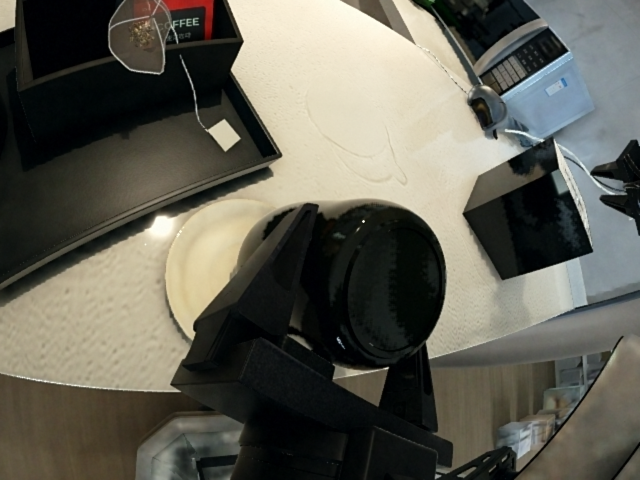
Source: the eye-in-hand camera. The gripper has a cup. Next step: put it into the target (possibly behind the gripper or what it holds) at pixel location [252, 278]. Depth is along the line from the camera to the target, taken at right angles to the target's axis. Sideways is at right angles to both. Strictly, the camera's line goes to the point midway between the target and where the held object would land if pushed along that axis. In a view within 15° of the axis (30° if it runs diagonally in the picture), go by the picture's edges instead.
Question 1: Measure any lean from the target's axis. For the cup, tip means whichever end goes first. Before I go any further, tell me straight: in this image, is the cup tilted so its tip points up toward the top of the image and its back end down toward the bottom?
Yes
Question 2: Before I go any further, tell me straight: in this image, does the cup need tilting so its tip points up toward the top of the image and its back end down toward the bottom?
No
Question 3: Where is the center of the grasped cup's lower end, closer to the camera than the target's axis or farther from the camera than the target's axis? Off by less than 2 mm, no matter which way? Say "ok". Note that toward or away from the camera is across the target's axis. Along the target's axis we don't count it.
farther
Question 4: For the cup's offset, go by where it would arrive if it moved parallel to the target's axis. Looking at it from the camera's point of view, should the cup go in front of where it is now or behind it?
front
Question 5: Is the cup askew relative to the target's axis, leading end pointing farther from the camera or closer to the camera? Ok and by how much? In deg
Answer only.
farther, 10 degrees
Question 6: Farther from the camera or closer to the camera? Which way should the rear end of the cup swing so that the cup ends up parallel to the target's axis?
farther
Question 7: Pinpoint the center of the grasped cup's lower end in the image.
(301, 271)
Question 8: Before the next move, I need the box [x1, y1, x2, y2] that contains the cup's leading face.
[235, 204, 355, 336]
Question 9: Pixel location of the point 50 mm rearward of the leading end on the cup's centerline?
(344, 280)
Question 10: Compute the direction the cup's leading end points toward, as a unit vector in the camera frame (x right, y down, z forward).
[-0.50, 0.00, 0.87]
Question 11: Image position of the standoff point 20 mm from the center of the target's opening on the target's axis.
(262, 271)
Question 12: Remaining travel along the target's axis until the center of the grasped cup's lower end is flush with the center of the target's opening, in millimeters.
18 mm
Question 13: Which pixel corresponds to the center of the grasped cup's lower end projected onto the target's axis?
(261, 272)
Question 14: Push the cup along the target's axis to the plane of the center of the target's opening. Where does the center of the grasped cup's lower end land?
(289, 277)
